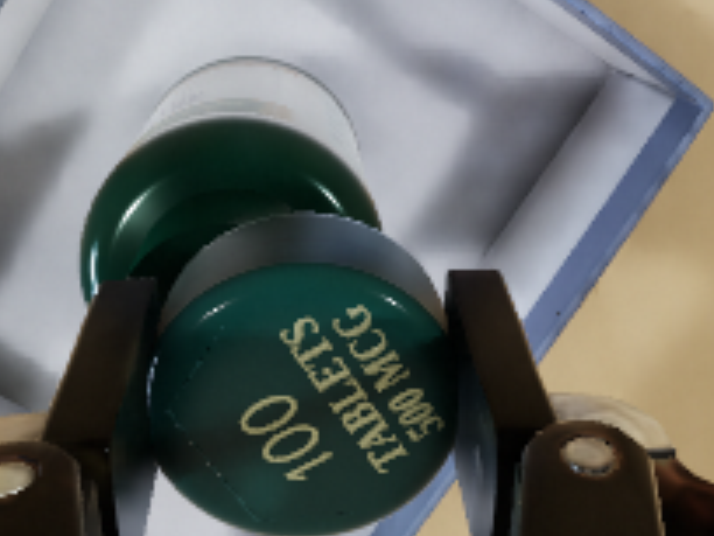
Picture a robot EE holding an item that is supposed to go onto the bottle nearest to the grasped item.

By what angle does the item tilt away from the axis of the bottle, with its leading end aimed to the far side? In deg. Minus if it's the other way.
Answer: -7

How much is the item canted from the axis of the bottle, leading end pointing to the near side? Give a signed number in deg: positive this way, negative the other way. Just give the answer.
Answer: +7
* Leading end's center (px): [304, 342]
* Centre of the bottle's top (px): [225, 329]
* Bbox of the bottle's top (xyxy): [113, 225, 335, 429]
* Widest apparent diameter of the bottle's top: 223 px
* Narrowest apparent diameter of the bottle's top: 204 px
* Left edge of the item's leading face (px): [159, 335]
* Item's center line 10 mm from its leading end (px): [304, 381]
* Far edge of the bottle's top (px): [221, 429]
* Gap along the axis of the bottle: 5 mm
